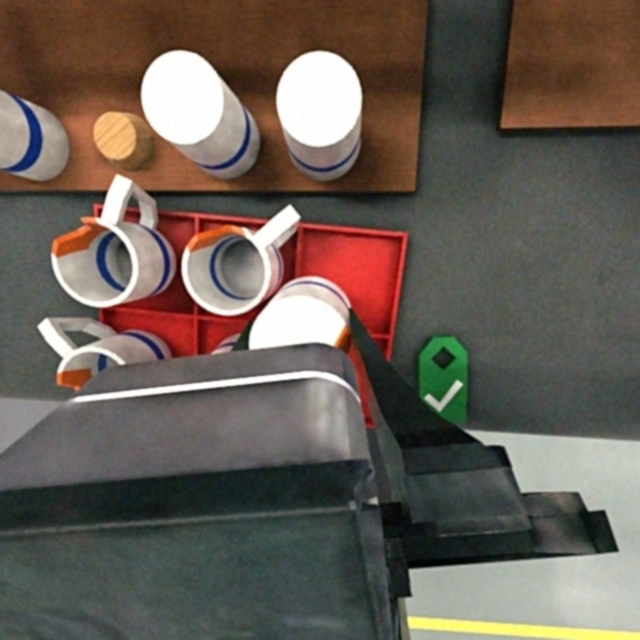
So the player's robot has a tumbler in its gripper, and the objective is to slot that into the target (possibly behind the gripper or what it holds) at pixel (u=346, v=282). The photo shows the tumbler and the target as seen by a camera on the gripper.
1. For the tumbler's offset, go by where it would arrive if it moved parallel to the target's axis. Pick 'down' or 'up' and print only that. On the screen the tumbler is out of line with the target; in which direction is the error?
down

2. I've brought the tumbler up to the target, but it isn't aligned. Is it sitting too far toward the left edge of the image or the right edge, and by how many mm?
The left edge, 23.8 mm

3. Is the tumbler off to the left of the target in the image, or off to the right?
It's off to the left.

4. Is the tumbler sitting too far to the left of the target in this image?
Yes
